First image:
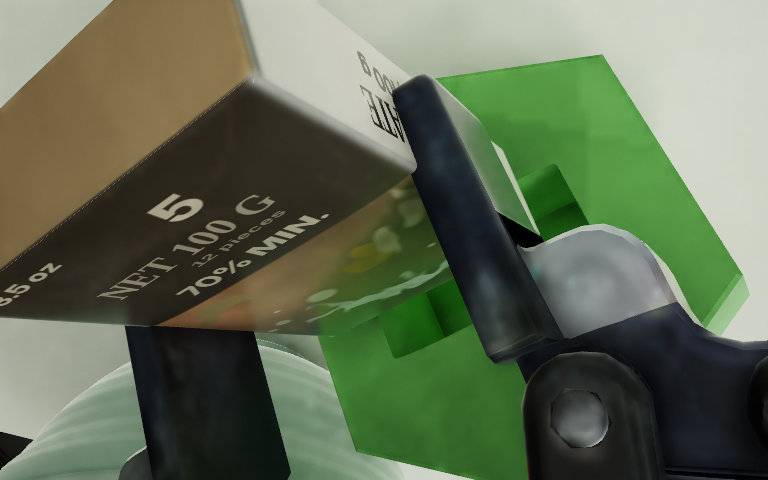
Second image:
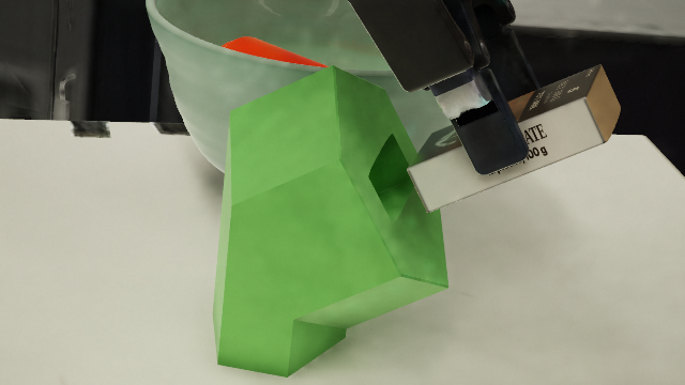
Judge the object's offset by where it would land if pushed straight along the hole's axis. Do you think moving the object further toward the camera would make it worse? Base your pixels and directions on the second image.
No
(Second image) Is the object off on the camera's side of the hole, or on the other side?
the other side
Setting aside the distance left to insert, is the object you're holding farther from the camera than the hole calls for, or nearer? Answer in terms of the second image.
Farther
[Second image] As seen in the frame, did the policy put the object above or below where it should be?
Below
